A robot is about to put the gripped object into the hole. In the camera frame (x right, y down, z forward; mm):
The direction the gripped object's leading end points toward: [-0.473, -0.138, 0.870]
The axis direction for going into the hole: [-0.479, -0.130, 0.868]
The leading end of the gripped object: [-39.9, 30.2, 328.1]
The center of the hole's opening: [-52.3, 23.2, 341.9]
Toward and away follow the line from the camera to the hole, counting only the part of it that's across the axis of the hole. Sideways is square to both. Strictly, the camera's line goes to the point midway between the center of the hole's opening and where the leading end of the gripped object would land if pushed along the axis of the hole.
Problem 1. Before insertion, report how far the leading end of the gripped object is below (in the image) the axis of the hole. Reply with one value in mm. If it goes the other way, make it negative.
2.0
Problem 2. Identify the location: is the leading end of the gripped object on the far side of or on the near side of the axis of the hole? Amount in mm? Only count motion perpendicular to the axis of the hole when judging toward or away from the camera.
far side, 5.9 mm
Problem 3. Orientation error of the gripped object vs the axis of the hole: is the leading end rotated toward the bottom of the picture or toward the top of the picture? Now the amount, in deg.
up, 0.6 degrees
